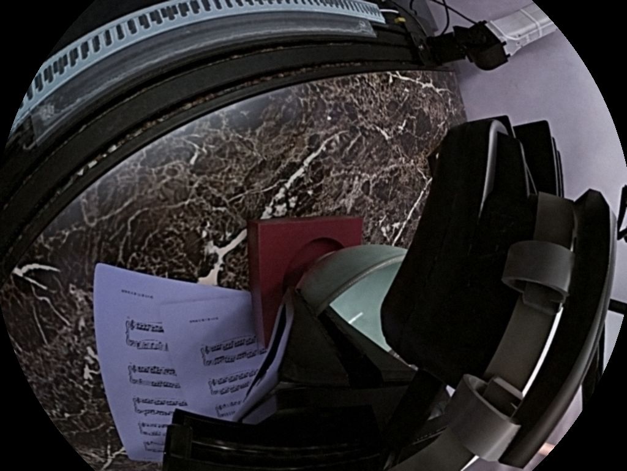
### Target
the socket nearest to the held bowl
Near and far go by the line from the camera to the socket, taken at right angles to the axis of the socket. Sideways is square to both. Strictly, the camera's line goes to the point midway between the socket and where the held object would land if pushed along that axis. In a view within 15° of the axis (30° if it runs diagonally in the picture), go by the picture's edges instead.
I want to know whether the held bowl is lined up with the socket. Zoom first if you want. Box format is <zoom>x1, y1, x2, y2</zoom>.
<zoom>280, 170, 470, 360</zoom>
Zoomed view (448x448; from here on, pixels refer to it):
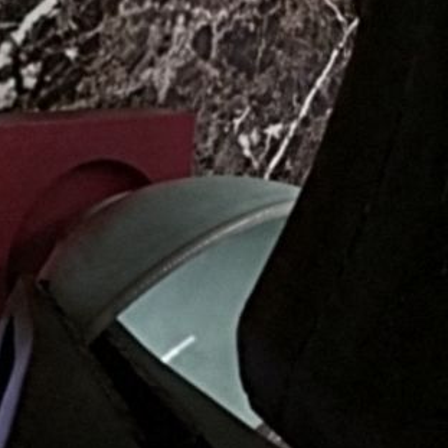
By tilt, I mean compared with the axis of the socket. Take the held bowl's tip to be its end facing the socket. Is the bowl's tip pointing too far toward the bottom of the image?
No
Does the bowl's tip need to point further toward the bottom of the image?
Yes
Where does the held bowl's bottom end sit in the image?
(118, 260)
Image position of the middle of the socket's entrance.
(94, 259)
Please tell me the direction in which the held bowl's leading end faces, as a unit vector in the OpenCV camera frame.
[-0.40, -0.44, 0.81]
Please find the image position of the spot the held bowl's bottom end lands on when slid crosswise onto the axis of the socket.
(112, 269)
